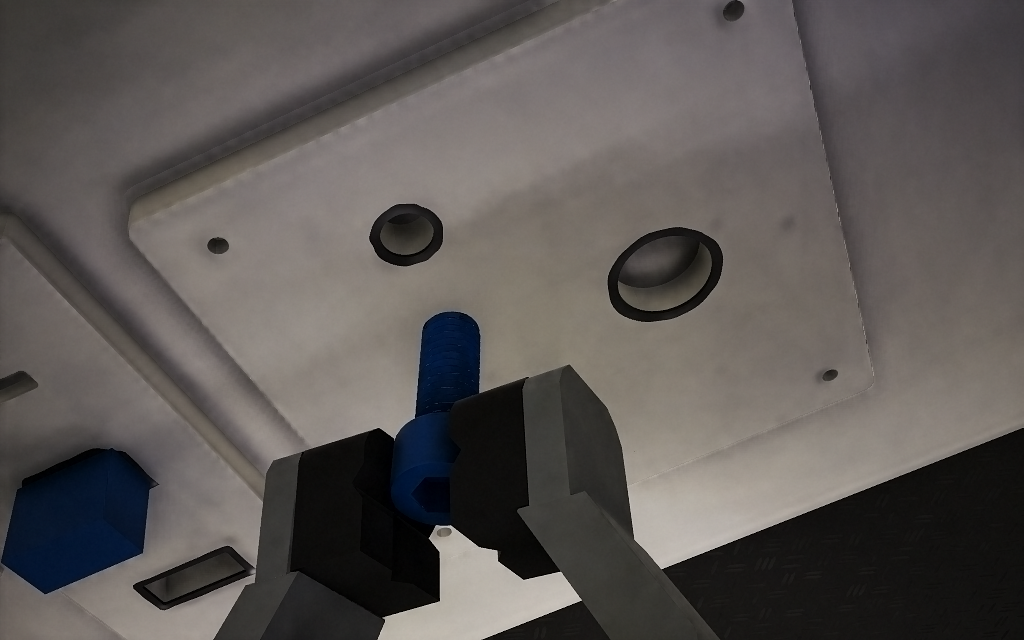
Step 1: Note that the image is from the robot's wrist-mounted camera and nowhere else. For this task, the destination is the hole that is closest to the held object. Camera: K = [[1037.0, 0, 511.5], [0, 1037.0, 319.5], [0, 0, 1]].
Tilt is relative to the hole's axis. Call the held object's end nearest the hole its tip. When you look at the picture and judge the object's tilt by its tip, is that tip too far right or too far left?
The tip is too far right.

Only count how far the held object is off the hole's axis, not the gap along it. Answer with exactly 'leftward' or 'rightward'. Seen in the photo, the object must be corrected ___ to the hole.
leftward

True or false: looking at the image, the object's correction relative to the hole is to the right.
False

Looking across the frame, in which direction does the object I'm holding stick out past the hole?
To the right.

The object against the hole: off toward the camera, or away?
toward the camera

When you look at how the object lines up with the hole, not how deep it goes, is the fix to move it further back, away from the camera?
Yes

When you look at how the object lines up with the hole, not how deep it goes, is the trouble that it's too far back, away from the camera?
No
